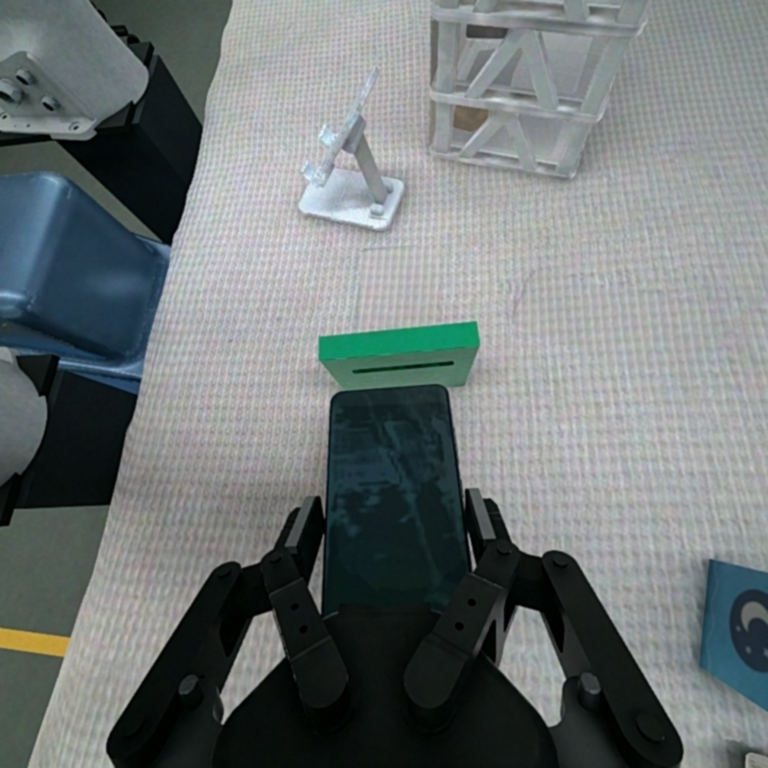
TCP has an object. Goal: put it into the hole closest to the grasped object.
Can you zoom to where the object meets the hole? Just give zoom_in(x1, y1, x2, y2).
zoom_in(120, 260, 580, 720)
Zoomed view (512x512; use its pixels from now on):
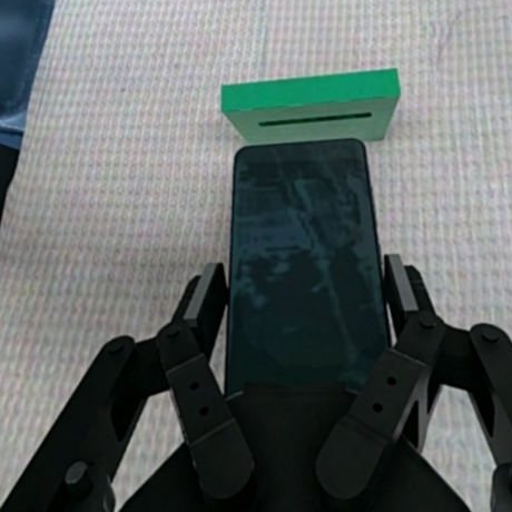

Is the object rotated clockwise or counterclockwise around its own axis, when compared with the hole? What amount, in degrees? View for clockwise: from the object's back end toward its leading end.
Clockwise, 1 deg

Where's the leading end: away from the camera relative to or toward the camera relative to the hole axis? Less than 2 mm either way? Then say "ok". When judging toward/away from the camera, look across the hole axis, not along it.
Toward

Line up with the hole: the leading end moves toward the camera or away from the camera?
Away

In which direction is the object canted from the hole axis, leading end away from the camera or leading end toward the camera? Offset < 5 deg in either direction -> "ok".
Away

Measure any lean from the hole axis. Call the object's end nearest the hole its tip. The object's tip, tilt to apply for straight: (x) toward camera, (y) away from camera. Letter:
x
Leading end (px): (299, 142)
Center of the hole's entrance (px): (314, 119)
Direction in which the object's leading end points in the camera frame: [-0.03, -0.89, 0.46]
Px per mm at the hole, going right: 1.5
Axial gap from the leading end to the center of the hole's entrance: 24.7 mm
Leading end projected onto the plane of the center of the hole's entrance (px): (296, 102)
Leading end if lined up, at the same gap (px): (316, 155)
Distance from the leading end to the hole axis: 33.1 mm
